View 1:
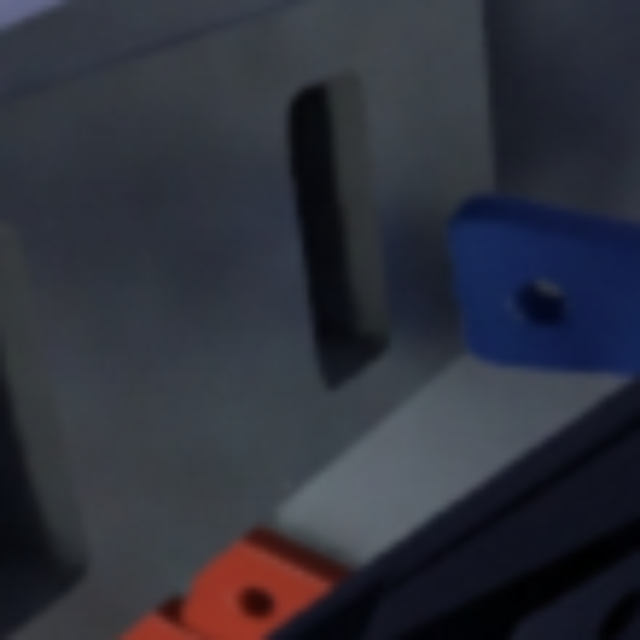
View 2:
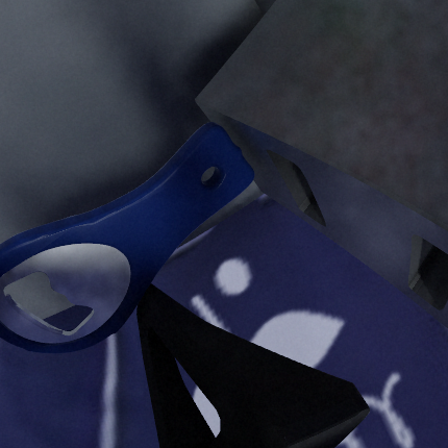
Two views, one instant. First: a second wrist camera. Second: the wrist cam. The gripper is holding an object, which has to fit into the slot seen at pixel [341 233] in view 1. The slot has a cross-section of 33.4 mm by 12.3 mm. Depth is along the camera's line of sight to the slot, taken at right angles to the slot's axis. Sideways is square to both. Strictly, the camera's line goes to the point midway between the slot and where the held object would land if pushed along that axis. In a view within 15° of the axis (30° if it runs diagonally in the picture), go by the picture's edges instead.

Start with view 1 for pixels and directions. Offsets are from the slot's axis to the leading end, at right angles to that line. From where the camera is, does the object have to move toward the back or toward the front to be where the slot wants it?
front
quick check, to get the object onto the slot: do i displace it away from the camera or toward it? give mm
toward the camera, 22 mm
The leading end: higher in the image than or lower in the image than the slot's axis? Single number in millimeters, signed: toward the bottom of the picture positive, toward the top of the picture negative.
2
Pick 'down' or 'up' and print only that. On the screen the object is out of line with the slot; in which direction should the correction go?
up
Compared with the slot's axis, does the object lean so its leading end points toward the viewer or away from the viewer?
toward
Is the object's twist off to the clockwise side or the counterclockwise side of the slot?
counterclockwise
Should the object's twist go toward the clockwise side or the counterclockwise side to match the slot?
clockwise
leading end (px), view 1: (458, 276)
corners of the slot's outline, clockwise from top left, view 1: (281, 97), (360, 64), (391, 348), (322, 400)
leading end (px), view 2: (237, 146)
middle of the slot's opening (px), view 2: (300, 191)
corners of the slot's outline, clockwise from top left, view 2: (263, 146), (299, 165), (328, 229), (300, 210)
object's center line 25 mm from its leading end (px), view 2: (171, 207)
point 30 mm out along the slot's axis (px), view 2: (225, 278)
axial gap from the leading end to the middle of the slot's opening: 2 mm
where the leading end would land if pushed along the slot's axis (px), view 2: (241, 141)
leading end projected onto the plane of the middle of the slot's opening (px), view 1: (445, 274)
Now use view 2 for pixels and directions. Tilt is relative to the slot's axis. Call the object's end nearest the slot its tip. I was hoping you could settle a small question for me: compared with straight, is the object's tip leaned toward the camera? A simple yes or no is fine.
Yes
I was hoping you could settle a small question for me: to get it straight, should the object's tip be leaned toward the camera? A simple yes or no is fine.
No
